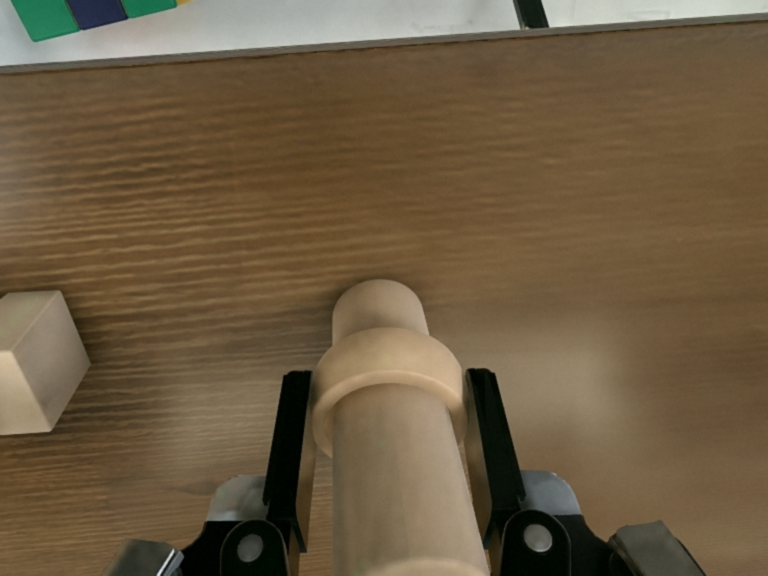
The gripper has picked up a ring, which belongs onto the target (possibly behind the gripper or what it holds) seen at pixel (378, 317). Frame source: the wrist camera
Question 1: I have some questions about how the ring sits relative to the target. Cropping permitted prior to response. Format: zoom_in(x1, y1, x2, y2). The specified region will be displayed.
zoom_in(260, 260, 490, 490)
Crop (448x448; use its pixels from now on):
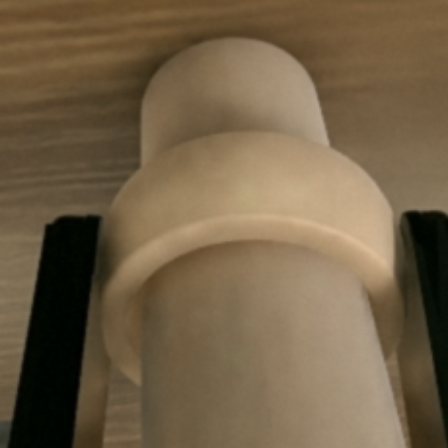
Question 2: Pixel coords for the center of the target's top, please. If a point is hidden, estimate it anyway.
[230, 112]
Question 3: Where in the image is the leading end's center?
[249, 236]
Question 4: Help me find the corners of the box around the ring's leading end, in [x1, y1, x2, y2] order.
[105, 127, 391, 328]
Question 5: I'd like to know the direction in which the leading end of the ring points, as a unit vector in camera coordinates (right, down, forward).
[-0.02, -0.60, 0.80]
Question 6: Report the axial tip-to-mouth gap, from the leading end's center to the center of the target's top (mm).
29.5 mm
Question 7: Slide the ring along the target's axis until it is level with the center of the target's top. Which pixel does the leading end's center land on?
[233, 114]
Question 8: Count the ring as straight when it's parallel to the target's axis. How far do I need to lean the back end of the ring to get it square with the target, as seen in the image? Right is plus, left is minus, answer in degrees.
4°
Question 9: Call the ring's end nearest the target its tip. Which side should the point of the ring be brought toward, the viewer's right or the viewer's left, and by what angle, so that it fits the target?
The viewer's left, 4°
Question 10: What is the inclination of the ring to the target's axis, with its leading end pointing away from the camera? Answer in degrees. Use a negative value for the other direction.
-4
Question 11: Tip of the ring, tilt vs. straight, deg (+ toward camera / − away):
4°
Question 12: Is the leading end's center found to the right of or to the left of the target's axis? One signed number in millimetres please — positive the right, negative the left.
0.5
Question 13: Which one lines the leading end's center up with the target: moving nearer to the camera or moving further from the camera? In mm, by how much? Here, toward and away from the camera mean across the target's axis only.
Nearer, 0.3 mm
